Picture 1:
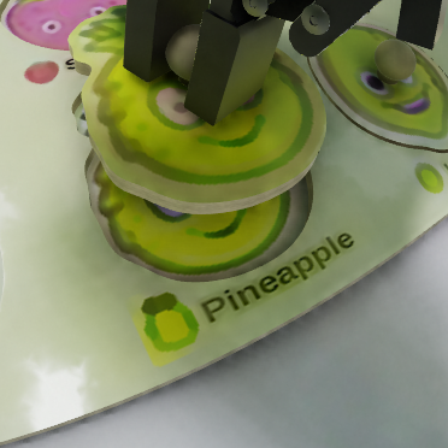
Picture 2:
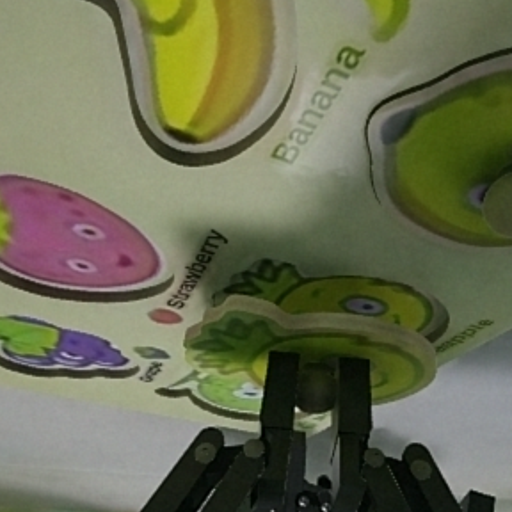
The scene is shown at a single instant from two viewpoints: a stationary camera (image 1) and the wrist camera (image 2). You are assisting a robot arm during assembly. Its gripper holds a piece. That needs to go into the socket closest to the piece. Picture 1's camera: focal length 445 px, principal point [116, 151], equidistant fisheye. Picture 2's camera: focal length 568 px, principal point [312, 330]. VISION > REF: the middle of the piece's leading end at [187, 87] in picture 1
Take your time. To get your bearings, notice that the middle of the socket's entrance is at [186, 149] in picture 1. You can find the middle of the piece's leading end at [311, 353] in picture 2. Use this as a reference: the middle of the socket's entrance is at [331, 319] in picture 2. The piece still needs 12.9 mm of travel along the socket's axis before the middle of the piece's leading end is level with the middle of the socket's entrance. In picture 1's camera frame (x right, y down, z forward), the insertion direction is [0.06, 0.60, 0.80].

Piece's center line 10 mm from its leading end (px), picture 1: [190, 52]
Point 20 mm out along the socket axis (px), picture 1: [192, 88]
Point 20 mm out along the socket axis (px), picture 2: [328, 387]
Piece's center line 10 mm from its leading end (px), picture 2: [309, 389]
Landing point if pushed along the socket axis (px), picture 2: [314, 308]
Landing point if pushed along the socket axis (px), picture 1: [184, 125]
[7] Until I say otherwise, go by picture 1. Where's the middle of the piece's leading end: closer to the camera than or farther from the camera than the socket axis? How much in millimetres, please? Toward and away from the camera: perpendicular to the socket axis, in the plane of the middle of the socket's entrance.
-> 7 mm farther
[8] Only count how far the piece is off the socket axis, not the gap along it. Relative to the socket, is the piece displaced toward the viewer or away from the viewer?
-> Away from the viewer
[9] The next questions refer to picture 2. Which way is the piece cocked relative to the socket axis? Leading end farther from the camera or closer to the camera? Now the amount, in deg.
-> 0.7° farther
